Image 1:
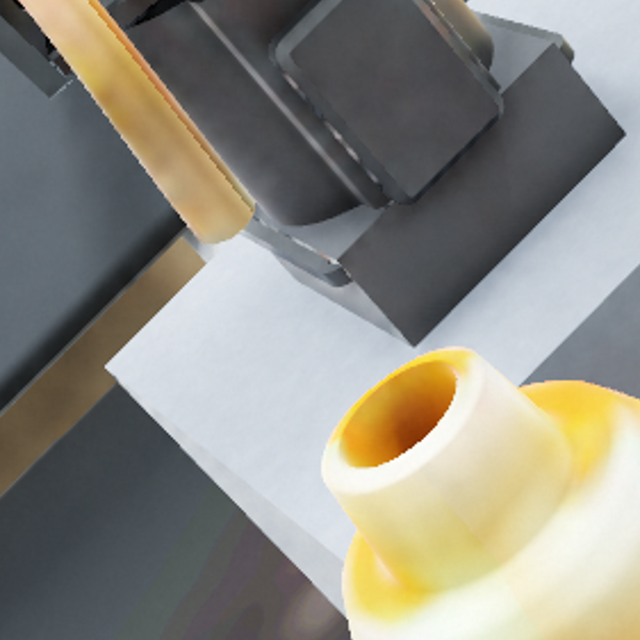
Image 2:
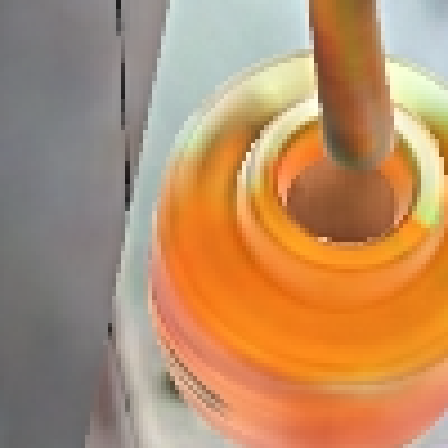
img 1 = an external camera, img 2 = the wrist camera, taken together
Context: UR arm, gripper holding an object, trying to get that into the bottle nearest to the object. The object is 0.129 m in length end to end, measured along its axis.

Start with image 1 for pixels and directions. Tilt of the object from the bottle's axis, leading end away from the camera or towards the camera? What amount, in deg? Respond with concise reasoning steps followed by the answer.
If it were straight, the object would be seen about 67° from end-on
It's seen about 59° from end-on
Its rear end leans 67 - 59 = 8° towards the camera, so its leading end points away from the camera
So: away, 8°

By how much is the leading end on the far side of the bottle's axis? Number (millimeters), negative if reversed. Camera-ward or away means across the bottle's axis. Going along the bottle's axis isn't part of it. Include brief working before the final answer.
Image 1: leading end at (231, 224), bottle at (397, 415)
Image 2: leading end at (358, 141), bottle at (347, 177)
Let g be the gap along the axis, d the offset away from image 1's camera, and s the offset to the right in image 1
s ≈ 0.5 mm
In image 1 it looks 25.2 mm out along the axis: 0.88 g + 0.48 d = 25.2
In image 2 it looks 3.6 mm out along the axis: 0.22 g - 0.93 d - 0.3 s = 3.6
Solving: g = 27.3 mm, d = 2.4 mm
So: 2.4

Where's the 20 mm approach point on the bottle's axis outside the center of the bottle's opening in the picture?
(279, 284)

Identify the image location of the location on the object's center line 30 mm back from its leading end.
(41, 24)

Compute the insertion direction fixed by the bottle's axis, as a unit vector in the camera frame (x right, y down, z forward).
[0.64, 0.65, 0.41]

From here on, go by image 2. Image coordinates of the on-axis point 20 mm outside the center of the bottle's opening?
(356, 133)

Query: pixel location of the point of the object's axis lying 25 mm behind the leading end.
(372, 30)

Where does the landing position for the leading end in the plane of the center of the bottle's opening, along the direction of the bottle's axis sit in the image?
(345, 200)

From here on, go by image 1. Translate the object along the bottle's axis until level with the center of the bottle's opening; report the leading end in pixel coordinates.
(393, 403)

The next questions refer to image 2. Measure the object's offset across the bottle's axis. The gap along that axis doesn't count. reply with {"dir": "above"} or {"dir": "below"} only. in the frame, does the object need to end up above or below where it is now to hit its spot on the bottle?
{"dir": "above"}

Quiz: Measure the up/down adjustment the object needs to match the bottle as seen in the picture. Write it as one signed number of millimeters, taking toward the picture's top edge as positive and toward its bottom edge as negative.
+2.6 mm
